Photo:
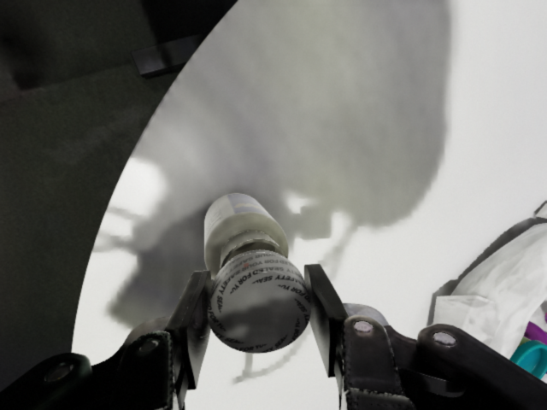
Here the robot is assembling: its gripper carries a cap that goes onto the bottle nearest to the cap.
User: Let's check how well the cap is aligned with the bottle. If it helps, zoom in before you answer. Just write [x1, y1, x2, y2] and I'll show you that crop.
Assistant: [190, 200, 340, 350]
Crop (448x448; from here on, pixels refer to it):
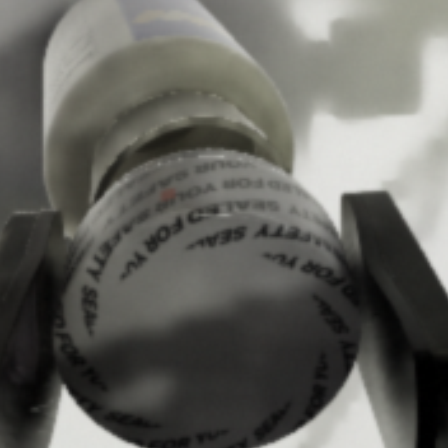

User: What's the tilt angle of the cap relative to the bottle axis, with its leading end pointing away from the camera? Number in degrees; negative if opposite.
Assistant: -3

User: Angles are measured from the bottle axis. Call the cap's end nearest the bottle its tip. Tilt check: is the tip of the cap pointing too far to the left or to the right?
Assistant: right

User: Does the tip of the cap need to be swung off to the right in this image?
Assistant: No.

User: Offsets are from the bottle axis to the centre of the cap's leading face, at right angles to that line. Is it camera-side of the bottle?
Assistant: No.

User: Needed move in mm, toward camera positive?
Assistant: 2.8 mm

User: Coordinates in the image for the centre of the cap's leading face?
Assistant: [206, 257]

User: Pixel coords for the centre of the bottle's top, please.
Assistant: [196, 216]

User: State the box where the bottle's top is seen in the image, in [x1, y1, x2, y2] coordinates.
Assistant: [89, 118, 296, 310]

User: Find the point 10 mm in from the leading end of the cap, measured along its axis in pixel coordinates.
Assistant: [207, 304]

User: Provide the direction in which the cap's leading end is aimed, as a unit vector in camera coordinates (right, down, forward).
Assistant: [-0.07, -0.34, 0.94]

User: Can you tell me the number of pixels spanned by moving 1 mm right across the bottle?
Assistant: 6.5

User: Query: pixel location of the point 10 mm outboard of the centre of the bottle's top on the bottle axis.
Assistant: [209, 248]

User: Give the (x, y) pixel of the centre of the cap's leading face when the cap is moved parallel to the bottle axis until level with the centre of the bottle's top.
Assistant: [197, 233]
